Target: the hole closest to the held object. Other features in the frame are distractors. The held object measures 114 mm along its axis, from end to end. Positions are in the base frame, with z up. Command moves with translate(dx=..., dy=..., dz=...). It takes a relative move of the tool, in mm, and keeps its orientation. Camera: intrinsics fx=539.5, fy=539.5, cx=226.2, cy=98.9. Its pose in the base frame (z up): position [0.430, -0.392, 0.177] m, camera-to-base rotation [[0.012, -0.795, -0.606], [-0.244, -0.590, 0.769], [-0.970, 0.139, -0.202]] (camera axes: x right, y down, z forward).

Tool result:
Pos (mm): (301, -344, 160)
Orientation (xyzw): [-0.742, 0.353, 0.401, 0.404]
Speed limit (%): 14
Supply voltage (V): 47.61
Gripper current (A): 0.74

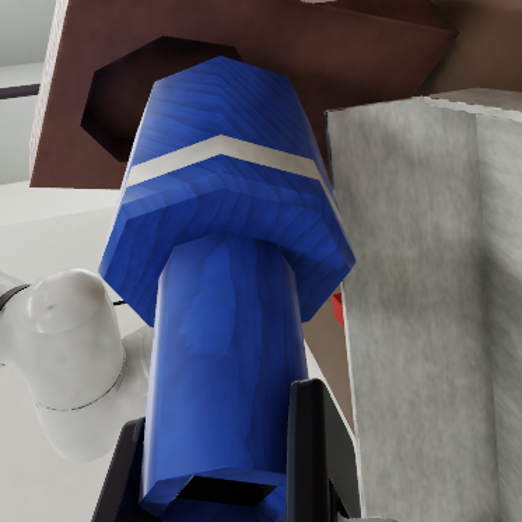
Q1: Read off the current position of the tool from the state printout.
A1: (301, -344, 160)
